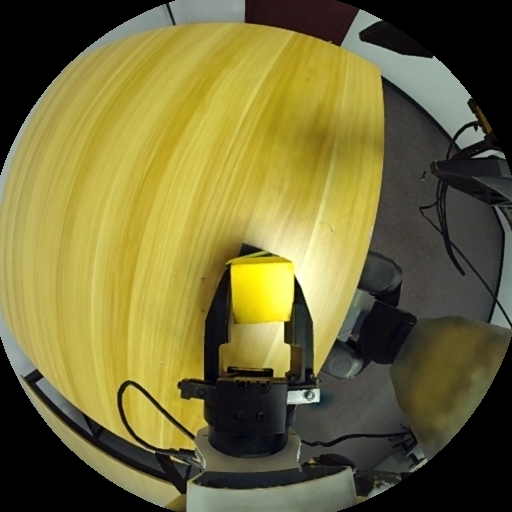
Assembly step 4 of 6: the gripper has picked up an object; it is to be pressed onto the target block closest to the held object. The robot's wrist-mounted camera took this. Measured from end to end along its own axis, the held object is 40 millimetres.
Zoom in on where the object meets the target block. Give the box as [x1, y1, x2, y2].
[200, 200, 320, 320]
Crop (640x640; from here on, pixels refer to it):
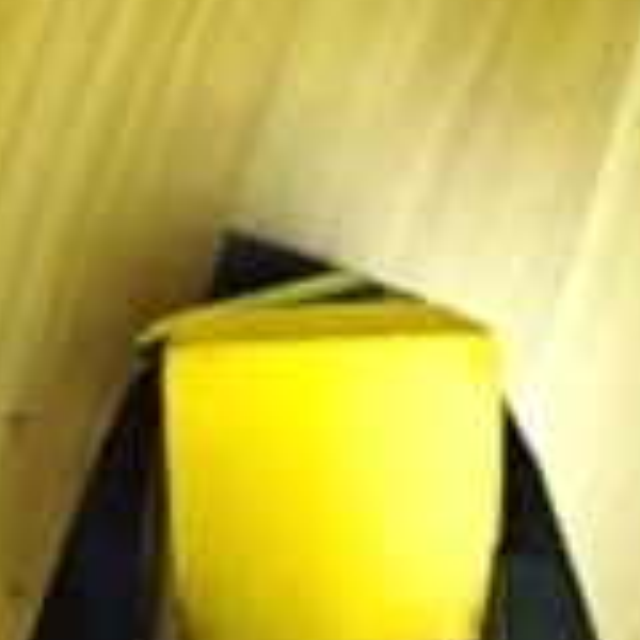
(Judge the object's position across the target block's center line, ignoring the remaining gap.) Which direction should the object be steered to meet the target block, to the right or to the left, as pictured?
It should be steered to the left.
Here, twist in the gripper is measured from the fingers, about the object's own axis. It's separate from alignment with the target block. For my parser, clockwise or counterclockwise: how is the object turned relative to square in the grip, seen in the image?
counterclockwise
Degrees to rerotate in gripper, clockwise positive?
+6°
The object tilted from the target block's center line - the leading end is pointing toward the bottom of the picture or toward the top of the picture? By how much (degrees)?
1 degree up
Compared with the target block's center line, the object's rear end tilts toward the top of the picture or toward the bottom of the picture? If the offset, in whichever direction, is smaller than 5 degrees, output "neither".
neither
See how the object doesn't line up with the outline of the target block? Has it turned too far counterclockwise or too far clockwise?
clockwise
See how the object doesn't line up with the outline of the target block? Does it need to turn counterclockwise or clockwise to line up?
counterclockwise
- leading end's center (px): (316,431)
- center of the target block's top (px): (289,435)
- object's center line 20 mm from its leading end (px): (325,462)
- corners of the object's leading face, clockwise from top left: (186,309), (436,299), (439,545), (199,557)
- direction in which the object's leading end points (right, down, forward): [-0.04, -0.07, 1.00]
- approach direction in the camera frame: [-0.04, -0.06, 1.00]
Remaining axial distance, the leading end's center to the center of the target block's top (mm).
Hard to tell when looking along the axis: probably 0 to 9 mm. A side view would settle it.
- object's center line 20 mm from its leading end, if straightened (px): (326,460)
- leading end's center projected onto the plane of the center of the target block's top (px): (316,431)
